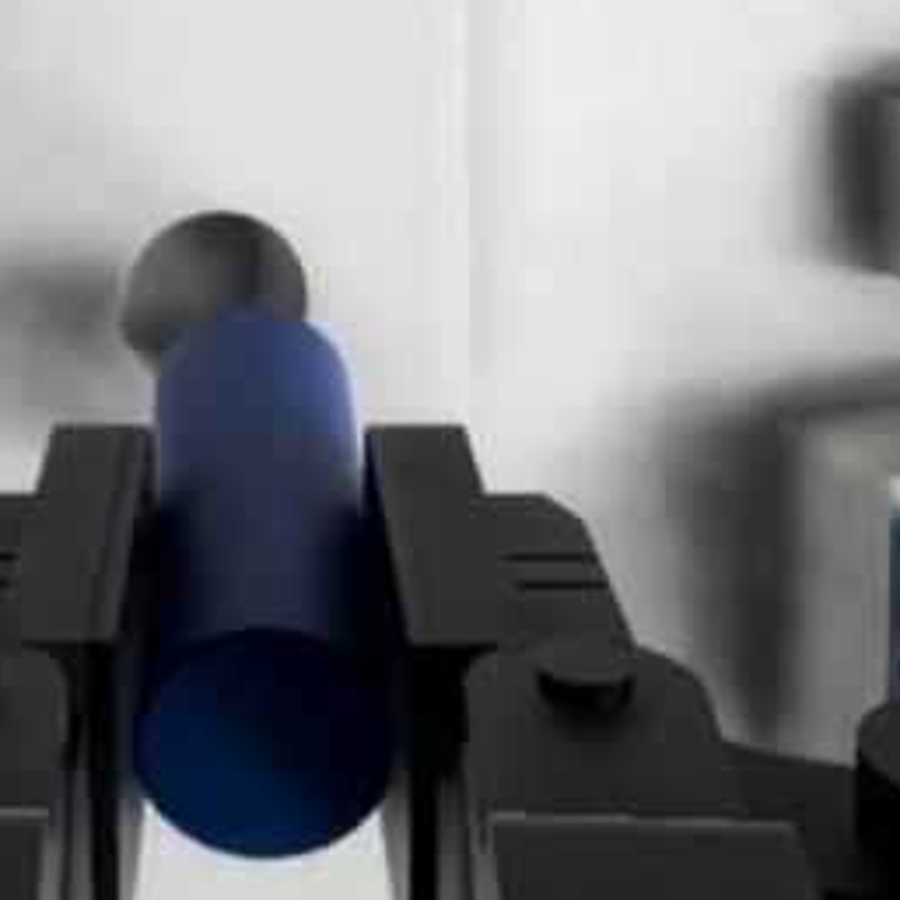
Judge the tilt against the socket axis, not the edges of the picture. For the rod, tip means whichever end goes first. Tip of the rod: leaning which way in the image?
Right

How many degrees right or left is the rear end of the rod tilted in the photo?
15° left.

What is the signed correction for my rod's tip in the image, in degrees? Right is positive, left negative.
-15°

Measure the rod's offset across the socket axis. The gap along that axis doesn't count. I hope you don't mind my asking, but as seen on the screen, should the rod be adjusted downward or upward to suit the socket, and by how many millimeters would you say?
Upward, 4.3 mm

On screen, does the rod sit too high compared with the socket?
No

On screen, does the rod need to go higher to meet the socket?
Yes

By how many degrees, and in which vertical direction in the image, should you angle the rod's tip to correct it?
7° down
